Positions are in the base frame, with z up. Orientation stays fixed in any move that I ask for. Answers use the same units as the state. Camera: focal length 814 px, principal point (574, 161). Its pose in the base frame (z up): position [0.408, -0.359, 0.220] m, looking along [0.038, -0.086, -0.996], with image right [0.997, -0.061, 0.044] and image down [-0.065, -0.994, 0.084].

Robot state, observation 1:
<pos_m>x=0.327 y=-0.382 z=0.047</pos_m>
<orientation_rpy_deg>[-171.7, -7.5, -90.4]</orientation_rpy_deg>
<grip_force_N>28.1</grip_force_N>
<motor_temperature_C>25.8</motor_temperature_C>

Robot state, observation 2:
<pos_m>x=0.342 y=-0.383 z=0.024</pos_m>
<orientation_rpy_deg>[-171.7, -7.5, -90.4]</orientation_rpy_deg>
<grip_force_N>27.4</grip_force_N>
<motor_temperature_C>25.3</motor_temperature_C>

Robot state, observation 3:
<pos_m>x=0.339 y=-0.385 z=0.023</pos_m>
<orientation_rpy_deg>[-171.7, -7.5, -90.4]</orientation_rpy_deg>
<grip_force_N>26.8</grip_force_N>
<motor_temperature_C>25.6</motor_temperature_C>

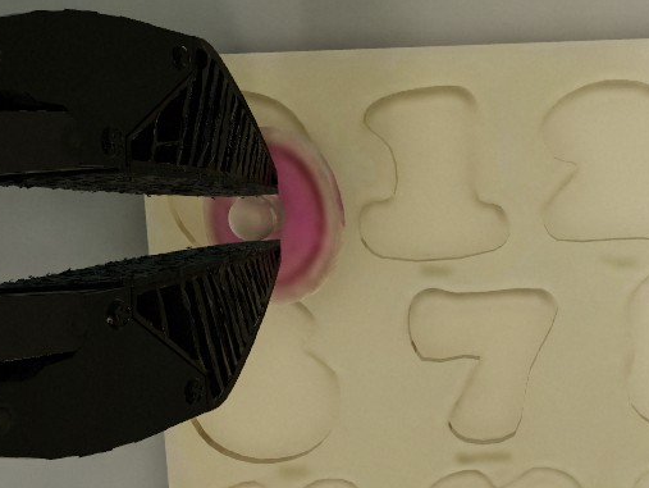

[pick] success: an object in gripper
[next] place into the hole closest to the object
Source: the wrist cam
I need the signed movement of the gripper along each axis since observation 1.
x=0.012 y=-0.003 z=-0.024

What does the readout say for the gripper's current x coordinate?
0.339
